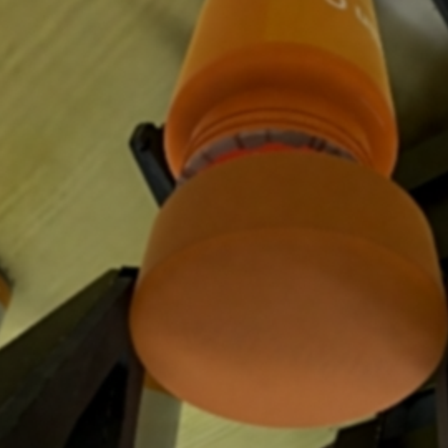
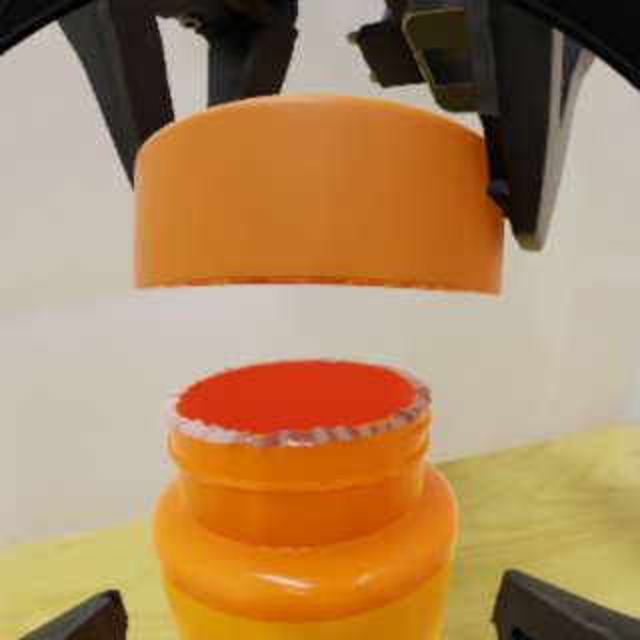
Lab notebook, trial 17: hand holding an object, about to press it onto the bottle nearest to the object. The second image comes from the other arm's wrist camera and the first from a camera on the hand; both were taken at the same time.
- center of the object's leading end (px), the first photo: (290, 268)
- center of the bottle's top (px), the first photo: (276, 213)
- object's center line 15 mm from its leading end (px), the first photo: (289, 334)
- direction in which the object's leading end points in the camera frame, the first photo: [0.02, -0.49, 0.87]
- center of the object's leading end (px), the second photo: (317, 283)
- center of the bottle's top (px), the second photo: (297, 386)
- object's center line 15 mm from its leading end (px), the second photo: (319, 181)
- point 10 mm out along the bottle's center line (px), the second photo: (293, 320)
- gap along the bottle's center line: 15.3 mm
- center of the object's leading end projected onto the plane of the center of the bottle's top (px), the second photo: (321, 386)
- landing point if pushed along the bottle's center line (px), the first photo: (293, 207)
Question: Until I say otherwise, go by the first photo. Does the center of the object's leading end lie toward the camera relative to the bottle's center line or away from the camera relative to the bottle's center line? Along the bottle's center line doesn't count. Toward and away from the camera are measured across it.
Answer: toward
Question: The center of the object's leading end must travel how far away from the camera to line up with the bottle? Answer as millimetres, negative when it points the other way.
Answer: 1.8
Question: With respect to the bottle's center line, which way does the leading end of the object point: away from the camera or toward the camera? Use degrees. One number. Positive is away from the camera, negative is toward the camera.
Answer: 5
